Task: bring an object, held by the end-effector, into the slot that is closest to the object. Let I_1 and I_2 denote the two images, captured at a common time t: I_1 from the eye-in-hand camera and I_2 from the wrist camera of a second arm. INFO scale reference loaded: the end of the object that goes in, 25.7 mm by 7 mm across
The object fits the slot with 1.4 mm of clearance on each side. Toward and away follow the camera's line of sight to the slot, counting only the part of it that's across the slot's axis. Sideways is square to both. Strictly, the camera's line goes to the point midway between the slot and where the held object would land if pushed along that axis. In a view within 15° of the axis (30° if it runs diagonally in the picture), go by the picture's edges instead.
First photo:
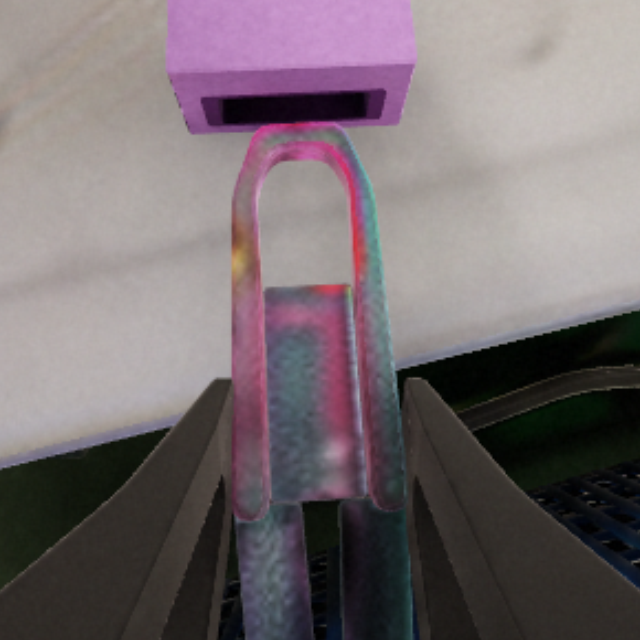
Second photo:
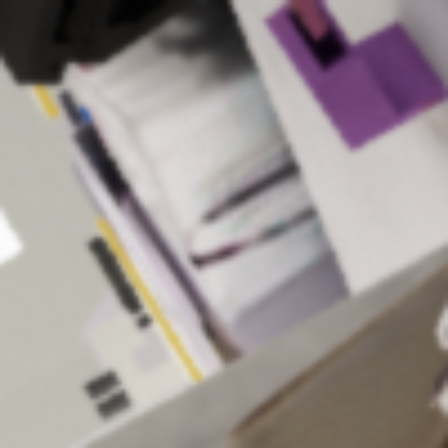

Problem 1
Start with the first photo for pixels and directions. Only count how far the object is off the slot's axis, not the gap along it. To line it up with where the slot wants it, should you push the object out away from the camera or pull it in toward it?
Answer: Pull in

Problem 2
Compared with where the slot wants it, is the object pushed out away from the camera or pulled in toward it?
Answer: Pushed out

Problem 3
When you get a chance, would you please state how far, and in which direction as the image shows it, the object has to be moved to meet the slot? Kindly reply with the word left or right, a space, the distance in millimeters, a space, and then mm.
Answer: left 0.7 mm
